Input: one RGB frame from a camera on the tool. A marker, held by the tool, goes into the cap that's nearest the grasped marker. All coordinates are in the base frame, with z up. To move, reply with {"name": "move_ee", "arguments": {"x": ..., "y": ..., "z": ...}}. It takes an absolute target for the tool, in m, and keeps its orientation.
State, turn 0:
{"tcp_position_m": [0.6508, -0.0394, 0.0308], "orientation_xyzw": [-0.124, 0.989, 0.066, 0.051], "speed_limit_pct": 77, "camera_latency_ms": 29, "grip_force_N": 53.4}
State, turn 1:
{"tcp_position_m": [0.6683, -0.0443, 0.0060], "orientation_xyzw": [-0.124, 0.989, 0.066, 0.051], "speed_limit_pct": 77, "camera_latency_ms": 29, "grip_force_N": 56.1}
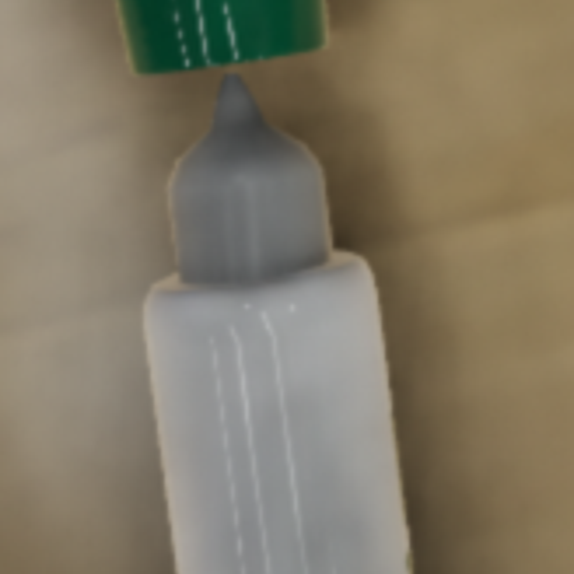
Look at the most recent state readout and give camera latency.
29 ms

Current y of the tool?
-0.0443 m

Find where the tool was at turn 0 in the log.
[0.6508, -0.0394, 0.0308]
